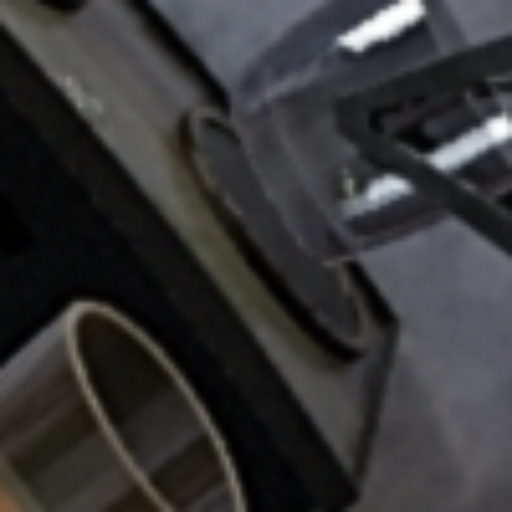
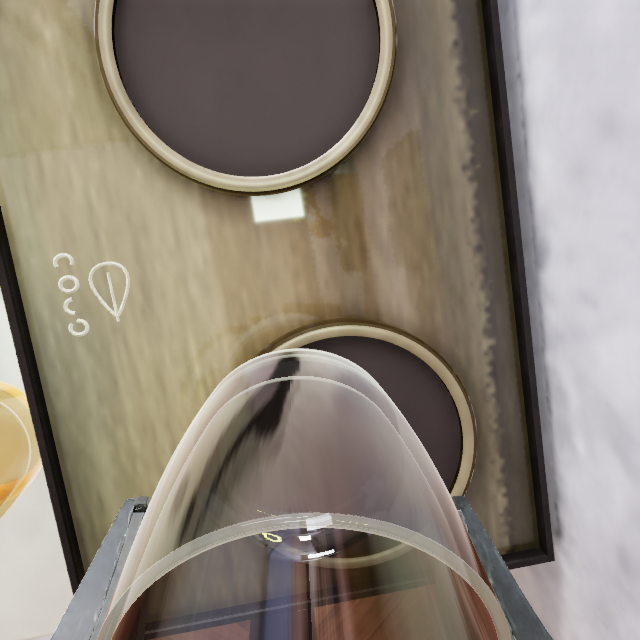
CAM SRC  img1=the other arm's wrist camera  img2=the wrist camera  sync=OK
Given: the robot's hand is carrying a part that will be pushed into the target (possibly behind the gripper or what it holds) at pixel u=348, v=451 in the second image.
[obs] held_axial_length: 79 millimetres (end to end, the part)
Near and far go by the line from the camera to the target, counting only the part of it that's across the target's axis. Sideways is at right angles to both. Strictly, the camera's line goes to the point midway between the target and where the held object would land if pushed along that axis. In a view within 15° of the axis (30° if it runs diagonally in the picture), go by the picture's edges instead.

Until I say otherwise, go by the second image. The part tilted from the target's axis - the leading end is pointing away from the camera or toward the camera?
Toward

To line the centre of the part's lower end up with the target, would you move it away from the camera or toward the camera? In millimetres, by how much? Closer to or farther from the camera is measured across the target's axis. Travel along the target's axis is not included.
14.5 mm away

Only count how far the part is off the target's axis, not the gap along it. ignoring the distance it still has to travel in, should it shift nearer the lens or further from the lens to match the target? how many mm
further from the lens, 14.5 mm

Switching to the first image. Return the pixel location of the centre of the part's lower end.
(280, 172)

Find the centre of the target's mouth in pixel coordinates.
(284, 224)

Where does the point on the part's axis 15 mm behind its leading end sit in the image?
(315, 152)

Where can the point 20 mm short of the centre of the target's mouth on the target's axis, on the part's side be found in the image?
(324, 189)

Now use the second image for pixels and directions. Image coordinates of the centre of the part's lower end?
(298, 437)

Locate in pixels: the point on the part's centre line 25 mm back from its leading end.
(300, 487)

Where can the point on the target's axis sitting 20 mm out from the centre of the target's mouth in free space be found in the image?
(356, 478)

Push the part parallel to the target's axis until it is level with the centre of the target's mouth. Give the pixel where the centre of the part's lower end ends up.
(297, 421)

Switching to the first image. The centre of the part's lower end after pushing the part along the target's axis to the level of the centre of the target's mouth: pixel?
(250, 199)
